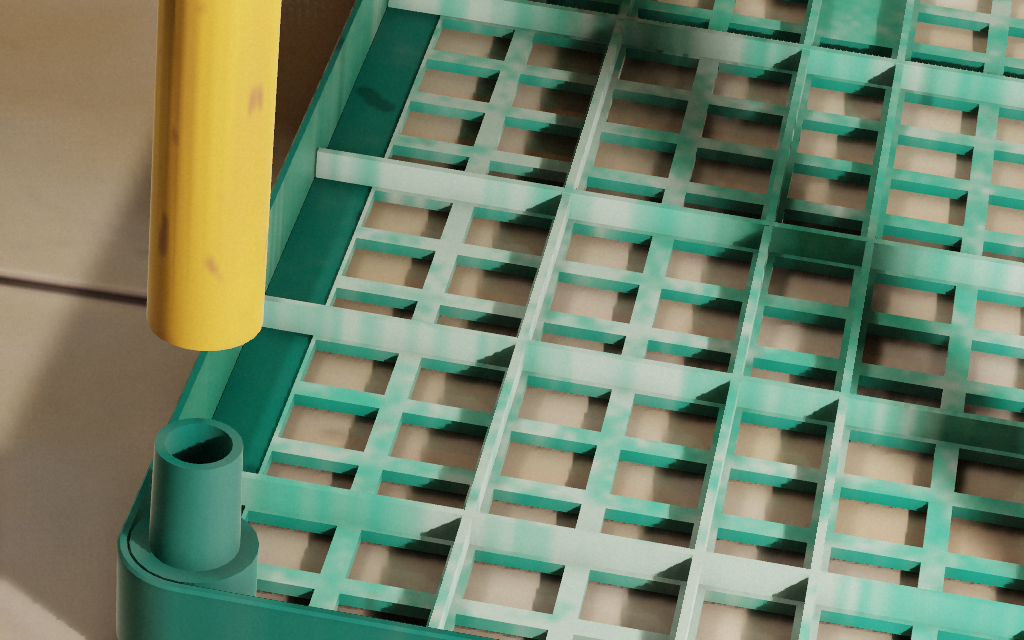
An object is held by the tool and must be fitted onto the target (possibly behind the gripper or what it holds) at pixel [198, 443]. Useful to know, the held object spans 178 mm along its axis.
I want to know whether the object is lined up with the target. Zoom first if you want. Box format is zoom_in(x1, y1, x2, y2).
zoom_in(0, 0, 630, 630)
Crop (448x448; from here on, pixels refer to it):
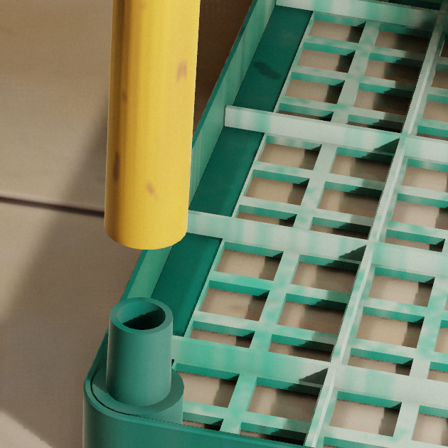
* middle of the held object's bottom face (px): (145, 226)
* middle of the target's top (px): (141, 315)
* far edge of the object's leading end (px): (146, 204)
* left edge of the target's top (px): (109, 314)
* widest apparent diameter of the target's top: 63 px
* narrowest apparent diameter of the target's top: 37 px
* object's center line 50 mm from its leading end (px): (154, 41)
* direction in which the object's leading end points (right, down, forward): [-0.09, 0.84, 0.54]
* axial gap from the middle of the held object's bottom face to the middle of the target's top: 34 mm
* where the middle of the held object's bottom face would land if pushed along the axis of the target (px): (140, 341)
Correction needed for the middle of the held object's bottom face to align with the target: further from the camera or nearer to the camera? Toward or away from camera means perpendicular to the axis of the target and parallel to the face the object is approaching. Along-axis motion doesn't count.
further
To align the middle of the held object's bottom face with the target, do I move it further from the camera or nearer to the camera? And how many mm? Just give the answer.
further, 11 mm
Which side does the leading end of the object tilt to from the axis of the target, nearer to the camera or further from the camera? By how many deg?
nearer, 1°
